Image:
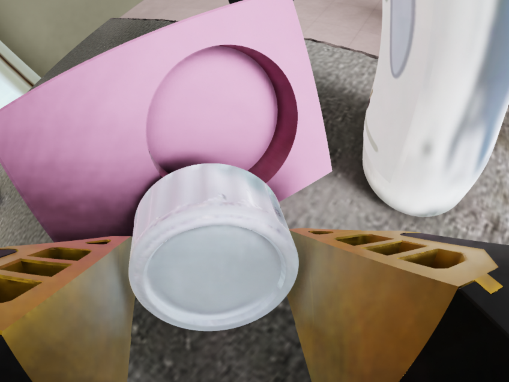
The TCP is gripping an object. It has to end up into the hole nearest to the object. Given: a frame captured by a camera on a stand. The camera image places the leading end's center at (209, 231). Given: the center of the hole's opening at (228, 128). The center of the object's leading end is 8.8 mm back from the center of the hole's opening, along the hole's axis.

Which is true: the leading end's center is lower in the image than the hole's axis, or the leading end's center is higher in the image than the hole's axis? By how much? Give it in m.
lower, 0.030 m
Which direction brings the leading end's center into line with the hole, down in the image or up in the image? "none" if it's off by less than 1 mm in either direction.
up
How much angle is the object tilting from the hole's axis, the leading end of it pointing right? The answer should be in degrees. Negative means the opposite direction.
14
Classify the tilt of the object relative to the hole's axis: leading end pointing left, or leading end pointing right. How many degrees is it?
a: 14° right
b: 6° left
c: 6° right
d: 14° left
a
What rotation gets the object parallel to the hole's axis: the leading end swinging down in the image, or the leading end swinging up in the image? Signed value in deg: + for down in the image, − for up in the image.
0
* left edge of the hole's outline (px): (145, 135)
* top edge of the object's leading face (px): (208, 161)
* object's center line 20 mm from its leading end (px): (214, 276)
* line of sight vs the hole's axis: 26°
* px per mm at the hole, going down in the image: 3.2
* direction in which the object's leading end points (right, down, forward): [-0.10, -0.34, 0.93]
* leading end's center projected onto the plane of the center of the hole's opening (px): (201, 217)
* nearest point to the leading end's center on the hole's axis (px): (240, 135)
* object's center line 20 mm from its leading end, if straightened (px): (233, 273)
